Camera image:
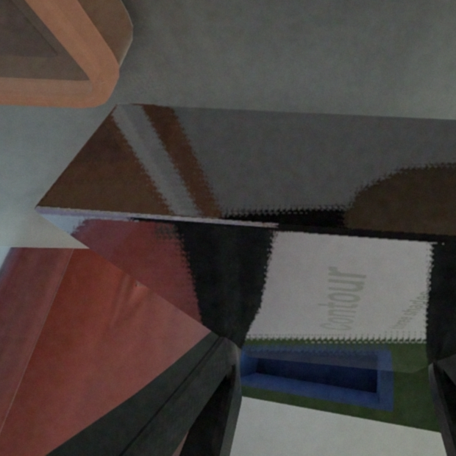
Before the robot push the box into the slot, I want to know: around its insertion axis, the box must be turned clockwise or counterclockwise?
Clockwise
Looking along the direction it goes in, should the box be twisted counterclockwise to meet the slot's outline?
No.
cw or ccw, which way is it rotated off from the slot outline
ccw
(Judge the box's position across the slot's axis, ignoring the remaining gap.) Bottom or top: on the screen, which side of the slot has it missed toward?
top
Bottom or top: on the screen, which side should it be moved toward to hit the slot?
bottom
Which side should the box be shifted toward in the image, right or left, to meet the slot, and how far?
Left, 12.0 mm
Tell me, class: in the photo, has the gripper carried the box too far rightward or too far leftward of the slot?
It has carried it too far rightward.
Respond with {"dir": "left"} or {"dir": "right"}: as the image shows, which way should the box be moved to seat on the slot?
{"dir": "left"}
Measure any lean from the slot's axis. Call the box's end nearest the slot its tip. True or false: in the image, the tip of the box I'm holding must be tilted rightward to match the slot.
True
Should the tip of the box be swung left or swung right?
It should be swung right.
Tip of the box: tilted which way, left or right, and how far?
6° to the left
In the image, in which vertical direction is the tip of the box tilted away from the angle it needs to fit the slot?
Down
